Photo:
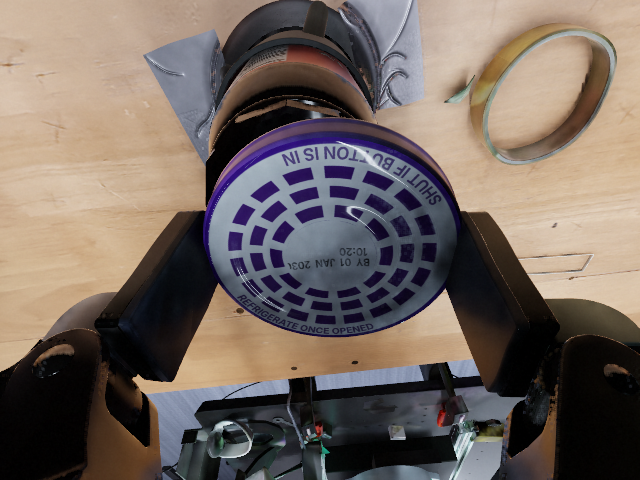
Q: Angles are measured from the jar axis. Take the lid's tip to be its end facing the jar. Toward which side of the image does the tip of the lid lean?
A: Right

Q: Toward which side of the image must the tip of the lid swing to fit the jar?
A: Left

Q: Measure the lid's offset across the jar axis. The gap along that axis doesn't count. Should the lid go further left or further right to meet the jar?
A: left

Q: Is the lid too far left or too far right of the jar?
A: right

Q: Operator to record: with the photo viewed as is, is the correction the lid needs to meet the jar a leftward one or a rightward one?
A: Leftward
